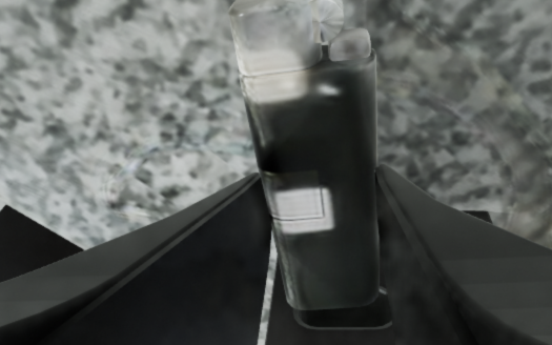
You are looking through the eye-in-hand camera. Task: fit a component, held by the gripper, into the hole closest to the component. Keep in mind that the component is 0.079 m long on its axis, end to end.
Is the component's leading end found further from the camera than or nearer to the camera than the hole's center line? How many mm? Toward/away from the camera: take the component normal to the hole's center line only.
Further, 2.0 mm
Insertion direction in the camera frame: [0.03, 0.85, 0.53]
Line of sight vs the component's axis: 37°
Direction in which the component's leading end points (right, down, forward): [0.11, 0.81, 0.57]
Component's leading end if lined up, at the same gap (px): [346, 298]
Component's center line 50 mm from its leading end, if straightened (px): [333, 125]
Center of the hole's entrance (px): [346, 305]
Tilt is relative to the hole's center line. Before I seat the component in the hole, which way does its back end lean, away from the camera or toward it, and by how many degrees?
Toward the camera, by 4 degrees.
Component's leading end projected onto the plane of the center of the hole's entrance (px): [332, 298]
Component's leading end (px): [332, 291]
